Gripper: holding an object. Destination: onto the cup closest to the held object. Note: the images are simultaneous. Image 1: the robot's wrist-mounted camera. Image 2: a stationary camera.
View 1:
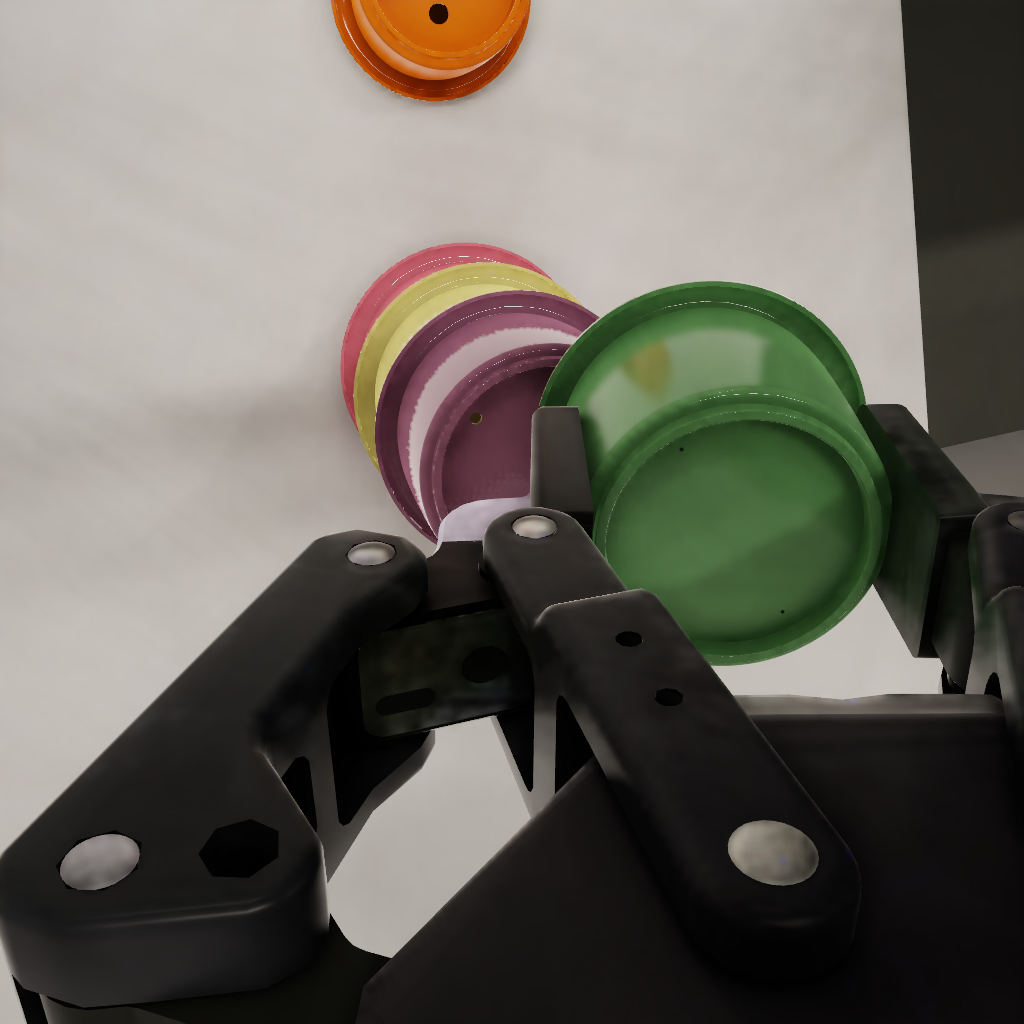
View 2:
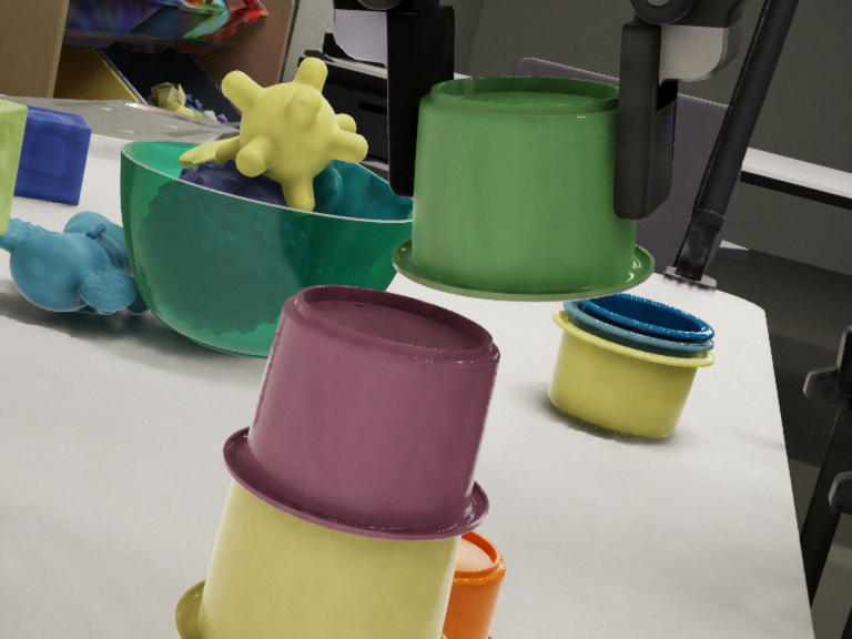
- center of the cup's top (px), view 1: (551, 476)
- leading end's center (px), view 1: (697, 440)
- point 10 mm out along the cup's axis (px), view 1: (563, 491)
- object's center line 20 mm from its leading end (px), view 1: (717, 491)
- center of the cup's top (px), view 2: (395, 315)
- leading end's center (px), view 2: (522, 265)
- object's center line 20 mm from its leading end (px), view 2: (525, 171)
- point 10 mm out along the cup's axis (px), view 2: (406, 270)
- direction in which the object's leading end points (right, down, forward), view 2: [-0.01, 0.95, 0.32]
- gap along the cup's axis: 16.6 mm
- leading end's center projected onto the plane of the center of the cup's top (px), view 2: (502, 340)
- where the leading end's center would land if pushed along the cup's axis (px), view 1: (667, 420)

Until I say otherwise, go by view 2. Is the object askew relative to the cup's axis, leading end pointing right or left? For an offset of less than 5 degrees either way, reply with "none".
right

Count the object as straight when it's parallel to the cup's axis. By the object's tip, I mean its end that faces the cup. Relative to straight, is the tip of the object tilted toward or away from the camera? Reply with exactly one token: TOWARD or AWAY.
AWAY

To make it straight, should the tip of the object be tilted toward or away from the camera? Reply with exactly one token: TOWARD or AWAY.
TOWARD

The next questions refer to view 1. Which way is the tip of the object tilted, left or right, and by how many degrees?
Right, 10 degrees
